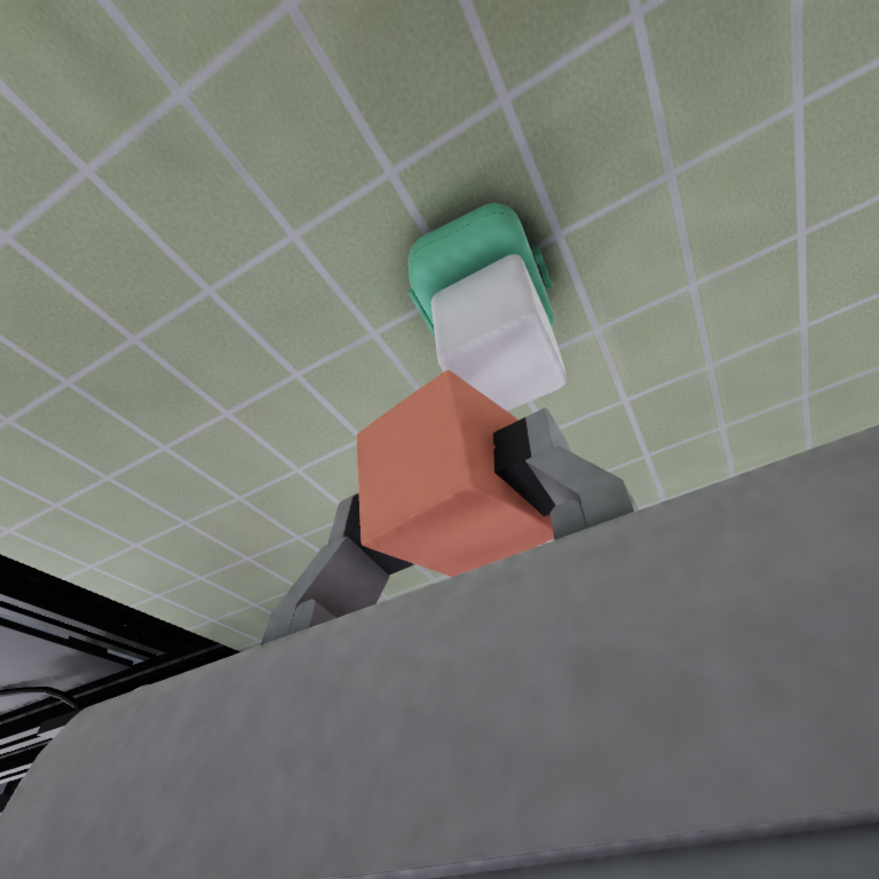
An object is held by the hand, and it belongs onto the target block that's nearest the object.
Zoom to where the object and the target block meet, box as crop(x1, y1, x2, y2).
crop(180, 160, 670, 650)
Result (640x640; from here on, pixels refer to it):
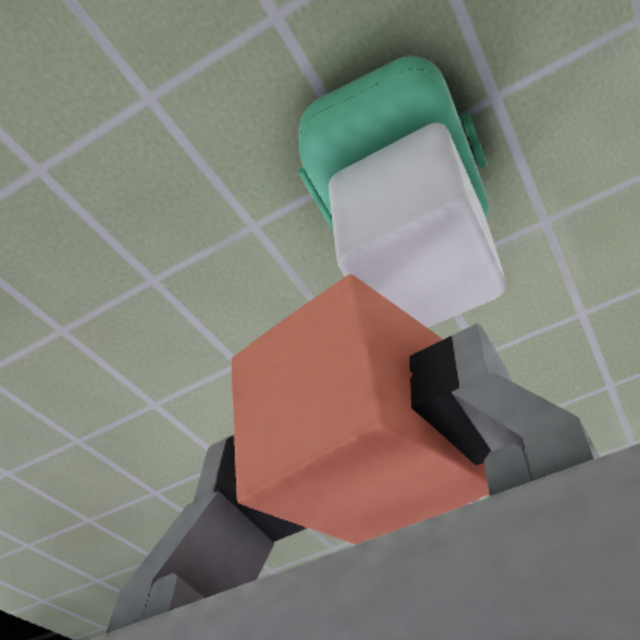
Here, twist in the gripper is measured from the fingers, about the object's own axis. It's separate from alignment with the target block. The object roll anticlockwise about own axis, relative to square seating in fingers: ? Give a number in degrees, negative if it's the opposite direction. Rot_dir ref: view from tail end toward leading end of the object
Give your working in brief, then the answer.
Across its leading end, its midline runs from [290, 391] to [409, 311]
Square in the fingers, that would run from [279, 384] to [418, 319]
So it's rolled about 12° anticlockwise
Answer: +12
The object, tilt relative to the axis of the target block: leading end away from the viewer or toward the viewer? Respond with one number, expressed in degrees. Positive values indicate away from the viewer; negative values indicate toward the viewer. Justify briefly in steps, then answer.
If it were straight, the object would be seen about 46° from end-on
It's seen about 51° from end-on
Its tail end leans 51 - 46 = 5° away from the viewer, so its leading end points toward the viewer
Answer: -5
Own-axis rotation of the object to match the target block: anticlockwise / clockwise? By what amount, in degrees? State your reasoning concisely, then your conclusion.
Across its leading end, its midline runs from [290, 391] to [409, 311]
Matched to the target block, that would run from [276, 382] to [421, 323]
So it's rolled about 16° anticlockwise
Answer: 16 degrees clockwise
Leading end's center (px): [346, 353]
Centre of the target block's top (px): [423, 278]
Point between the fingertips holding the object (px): [355, 405]
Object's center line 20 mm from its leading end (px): [357, 433]
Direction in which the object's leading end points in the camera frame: [-0.10, -0.78, 0.62]
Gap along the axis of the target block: 22.5 mm
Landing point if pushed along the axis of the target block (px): [338, 285]
